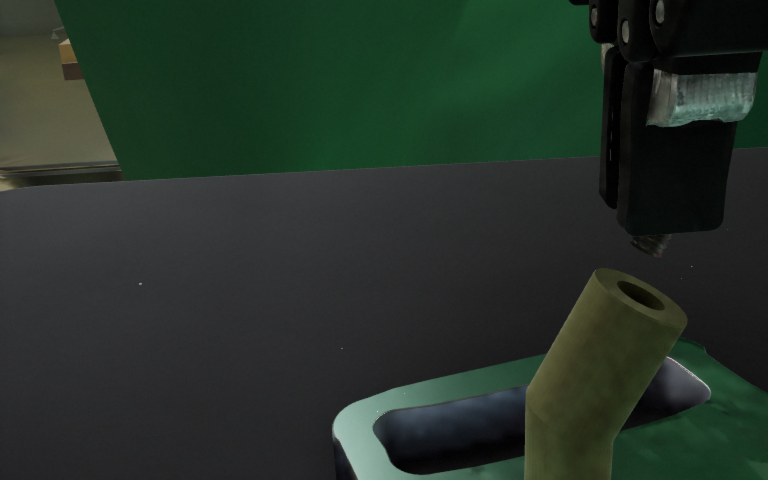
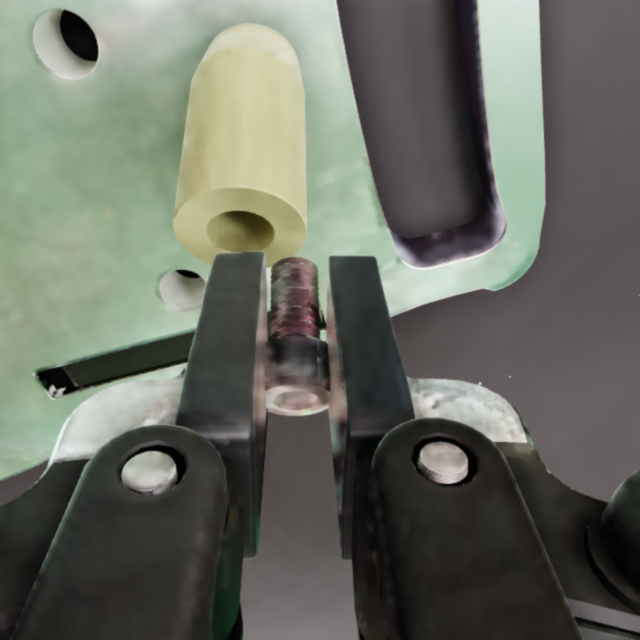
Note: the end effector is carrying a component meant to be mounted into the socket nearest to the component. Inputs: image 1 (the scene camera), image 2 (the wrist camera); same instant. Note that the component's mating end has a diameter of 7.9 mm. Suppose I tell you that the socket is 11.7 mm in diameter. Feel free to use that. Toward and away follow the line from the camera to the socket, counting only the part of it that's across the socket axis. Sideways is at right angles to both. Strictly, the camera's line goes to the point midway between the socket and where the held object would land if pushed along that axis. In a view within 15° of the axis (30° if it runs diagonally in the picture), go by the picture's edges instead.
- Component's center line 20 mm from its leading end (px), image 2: [295, 379]
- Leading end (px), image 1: [645, 248]
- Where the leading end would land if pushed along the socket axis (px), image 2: [294, 233]
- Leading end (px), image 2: [294, 271]
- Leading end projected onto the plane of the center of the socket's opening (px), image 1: [628, 277]
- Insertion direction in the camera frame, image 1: [-0.39, 0.85, 0.36]
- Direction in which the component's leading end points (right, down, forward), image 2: [-0.03, -0.85, 0.53]
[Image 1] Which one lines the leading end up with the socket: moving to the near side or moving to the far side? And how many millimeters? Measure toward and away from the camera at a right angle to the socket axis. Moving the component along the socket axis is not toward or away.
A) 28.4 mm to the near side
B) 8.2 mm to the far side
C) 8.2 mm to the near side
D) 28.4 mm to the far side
C
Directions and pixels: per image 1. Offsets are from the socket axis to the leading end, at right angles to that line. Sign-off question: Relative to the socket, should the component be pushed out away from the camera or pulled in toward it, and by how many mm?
In toward the camera, 8.2 mm
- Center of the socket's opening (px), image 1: [640, 295]
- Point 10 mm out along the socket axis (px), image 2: [238, 281]
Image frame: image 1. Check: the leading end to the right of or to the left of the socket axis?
Left
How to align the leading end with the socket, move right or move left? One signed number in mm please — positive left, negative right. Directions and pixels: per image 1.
-4.3
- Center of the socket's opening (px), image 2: [240, 233]
